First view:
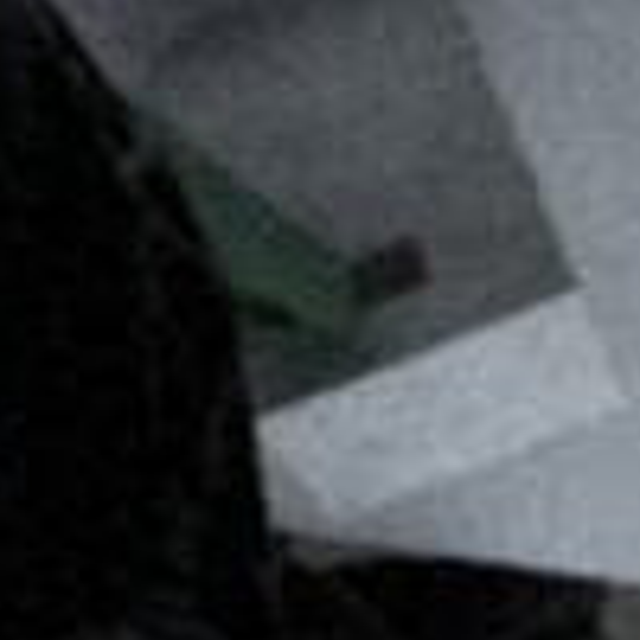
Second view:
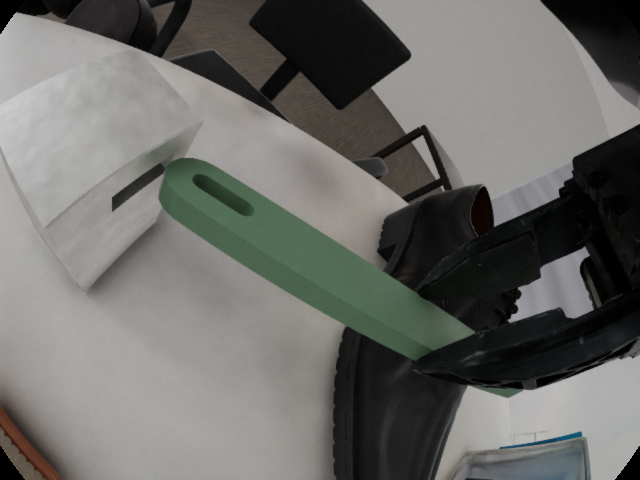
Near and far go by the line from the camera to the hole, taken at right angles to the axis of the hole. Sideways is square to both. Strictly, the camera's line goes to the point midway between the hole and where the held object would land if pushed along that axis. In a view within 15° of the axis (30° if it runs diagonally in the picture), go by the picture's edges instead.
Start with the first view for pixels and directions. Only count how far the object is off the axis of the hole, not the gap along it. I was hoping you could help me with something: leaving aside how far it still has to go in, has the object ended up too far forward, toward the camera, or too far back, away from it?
forward
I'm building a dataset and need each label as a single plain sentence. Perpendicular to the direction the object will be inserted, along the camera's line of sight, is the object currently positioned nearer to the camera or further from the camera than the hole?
It is positioned nearer to the camera.
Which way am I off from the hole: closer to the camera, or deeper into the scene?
Closer to the camera.
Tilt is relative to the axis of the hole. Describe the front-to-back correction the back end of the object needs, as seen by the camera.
Leaning away from the camera
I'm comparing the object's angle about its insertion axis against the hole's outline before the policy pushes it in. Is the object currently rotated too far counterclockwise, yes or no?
No.
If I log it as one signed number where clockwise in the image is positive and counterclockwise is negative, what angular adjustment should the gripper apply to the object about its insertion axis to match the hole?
-17°
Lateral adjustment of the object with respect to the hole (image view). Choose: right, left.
Right
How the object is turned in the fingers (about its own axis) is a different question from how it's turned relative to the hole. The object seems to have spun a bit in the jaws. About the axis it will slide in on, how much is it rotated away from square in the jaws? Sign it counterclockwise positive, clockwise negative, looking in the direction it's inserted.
-15°
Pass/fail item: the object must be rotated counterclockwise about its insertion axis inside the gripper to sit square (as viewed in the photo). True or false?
True
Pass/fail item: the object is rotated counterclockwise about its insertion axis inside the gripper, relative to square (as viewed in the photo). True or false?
False
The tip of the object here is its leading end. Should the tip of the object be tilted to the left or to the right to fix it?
The tip should be tilted to the left.
